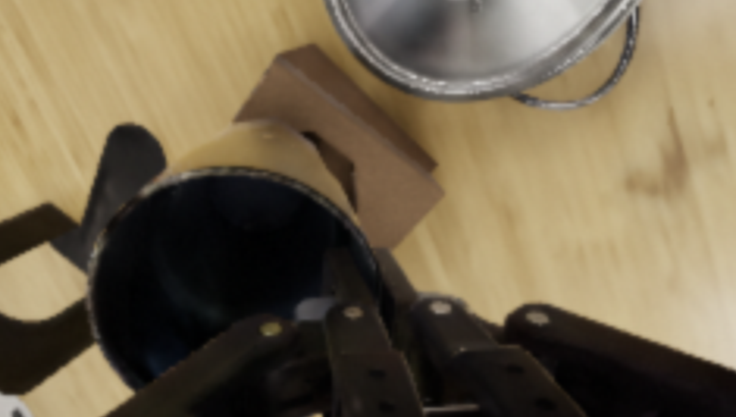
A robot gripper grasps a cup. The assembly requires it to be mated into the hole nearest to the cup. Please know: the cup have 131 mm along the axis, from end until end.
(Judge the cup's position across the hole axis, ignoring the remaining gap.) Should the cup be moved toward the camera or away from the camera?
away from the camera
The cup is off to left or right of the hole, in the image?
Left
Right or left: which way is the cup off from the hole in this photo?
It's off to the left.
